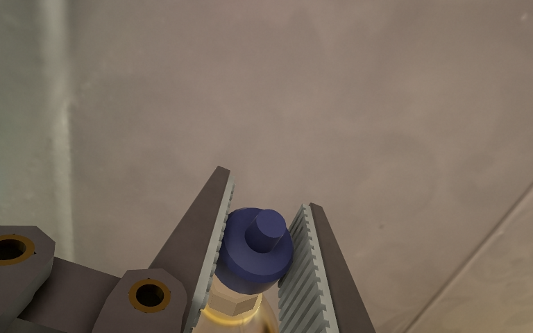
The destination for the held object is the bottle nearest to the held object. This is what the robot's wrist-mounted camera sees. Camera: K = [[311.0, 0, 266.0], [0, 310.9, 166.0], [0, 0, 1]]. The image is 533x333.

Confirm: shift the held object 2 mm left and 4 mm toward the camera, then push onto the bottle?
No. Swing the held object's top 9 deg left and 15 deg away from the camera, pivoting on its lower end. Then make that move, and guide it straight on.
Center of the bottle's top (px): (235, 276)
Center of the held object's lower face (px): (246, 255)
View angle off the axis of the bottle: 40 deg
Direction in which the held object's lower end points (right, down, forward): [-0.35, 0.62, 0.70]
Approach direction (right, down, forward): [-0.26, 0.83, 0.50]
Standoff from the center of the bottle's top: 6 mm
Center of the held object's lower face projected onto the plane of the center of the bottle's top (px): (242, 268)
